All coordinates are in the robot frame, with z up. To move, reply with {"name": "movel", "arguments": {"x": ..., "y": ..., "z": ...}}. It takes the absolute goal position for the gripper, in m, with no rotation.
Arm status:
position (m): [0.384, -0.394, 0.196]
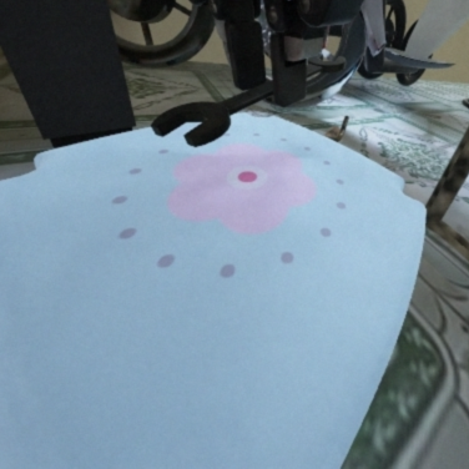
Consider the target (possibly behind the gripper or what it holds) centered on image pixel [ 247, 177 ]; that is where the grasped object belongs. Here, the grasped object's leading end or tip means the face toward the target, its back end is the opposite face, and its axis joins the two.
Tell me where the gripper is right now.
[0.384, -0.394, 0.196]
